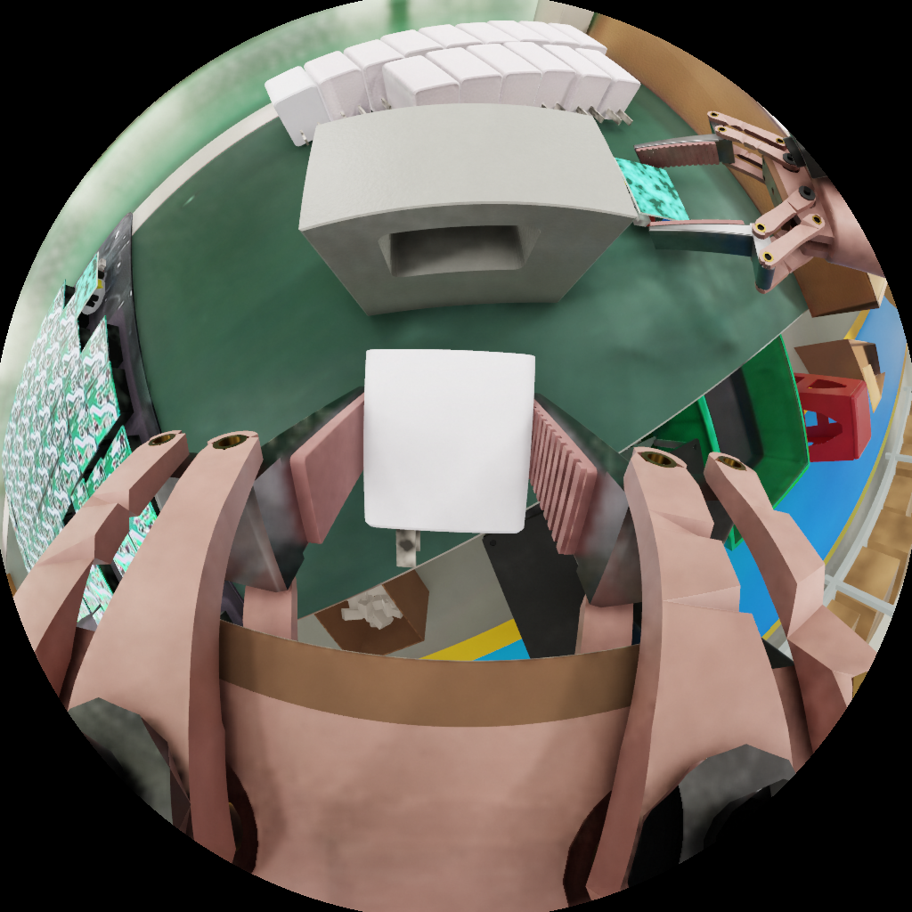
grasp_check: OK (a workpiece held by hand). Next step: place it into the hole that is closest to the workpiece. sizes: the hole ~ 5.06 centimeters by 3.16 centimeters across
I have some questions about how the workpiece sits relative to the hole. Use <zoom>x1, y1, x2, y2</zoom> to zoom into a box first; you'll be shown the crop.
<zoom>250, 90, 720, 560</zoom>
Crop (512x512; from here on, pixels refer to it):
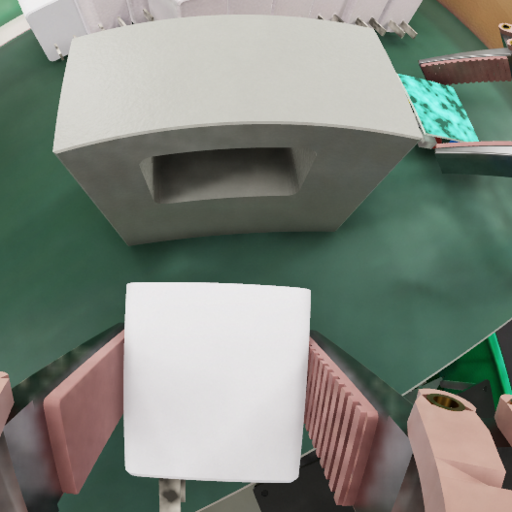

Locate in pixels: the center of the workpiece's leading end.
(219, 292)

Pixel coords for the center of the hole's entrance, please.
(228, 176)

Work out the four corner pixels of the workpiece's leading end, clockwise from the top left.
(122, 282), (314, 289), (293, 302), (148, 297)

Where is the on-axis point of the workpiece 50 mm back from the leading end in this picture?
(212, 461)

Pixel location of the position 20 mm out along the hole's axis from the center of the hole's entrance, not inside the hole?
(234, 232)

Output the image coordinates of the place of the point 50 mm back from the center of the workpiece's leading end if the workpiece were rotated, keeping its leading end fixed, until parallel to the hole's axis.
(234, 463)

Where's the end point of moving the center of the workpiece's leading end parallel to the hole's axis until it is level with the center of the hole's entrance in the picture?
(208, 177)

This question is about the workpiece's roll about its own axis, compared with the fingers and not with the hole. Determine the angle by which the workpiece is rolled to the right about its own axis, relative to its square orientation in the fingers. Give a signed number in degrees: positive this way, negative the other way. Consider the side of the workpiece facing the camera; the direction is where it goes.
-0.9

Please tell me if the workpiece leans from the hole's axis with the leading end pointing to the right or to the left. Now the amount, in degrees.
Right, 7.6°

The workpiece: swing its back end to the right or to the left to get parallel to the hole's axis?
Right

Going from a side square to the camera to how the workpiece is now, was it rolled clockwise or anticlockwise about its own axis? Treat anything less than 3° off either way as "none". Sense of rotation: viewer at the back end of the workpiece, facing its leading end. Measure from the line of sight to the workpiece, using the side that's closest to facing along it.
none

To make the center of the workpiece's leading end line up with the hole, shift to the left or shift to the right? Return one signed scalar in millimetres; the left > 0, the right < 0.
-6.2

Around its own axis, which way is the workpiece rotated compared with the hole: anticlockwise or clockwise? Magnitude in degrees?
Anticlockwise, 1.5°

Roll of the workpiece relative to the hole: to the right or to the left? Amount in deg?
Left, 1.5°

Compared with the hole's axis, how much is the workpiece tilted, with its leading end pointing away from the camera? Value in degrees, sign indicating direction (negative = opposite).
-2.5

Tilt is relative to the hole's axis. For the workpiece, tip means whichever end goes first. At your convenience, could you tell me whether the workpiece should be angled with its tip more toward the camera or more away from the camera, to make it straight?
Away
